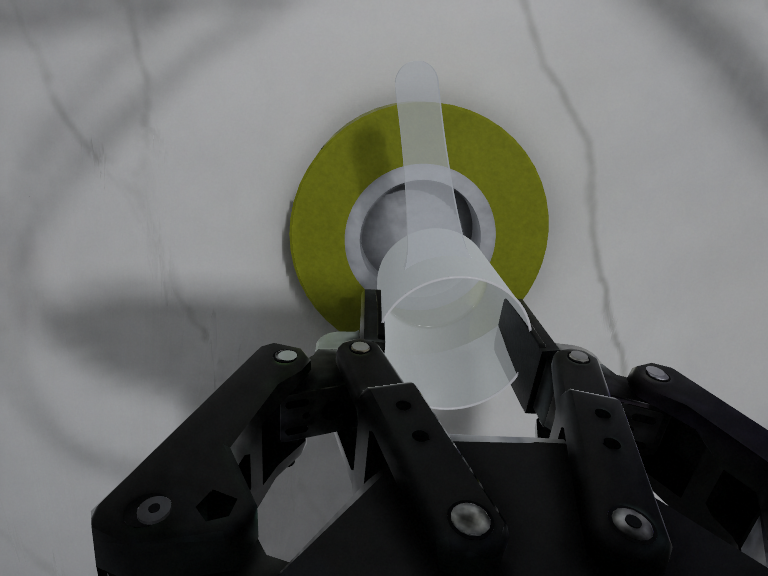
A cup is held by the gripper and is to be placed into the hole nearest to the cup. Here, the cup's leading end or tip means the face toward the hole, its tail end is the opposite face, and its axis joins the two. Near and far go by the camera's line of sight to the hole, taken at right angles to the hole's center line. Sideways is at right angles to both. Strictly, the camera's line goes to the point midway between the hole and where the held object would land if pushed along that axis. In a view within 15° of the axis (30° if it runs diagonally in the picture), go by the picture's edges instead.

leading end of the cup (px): x=432, y=279
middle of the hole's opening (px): x=420, y=241
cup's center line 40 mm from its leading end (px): x=449, y=333
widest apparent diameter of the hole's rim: 122 px
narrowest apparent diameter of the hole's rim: 115 px
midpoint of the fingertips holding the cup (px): x=438, y=314
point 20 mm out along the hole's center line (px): x=427, y=256
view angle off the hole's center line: 18 degrees
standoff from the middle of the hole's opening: 12.0 mm
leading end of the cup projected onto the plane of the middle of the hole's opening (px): x=428, y=269
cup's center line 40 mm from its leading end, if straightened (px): x=450, y=325
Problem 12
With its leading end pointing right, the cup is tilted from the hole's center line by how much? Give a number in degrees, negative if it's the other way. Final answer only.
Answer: 2
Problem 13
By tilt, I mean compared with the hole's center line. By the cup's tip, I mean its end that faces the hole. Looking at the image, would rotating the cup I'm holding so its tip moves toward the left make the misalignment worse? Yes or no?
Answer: No
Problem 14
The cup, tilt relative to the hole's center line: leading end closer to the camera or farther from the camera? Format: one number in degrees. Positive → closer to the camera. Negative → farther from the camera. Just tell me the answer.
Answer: 4
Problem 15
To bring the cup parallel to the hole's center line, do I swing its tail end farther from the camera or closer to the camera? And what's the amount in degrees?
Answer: closer, 4 degrees
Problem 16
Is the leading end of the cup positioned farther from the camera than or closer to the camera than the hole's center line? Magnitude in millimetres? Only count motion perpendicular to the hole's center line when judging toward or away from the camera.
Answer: farther, 12.5 mm
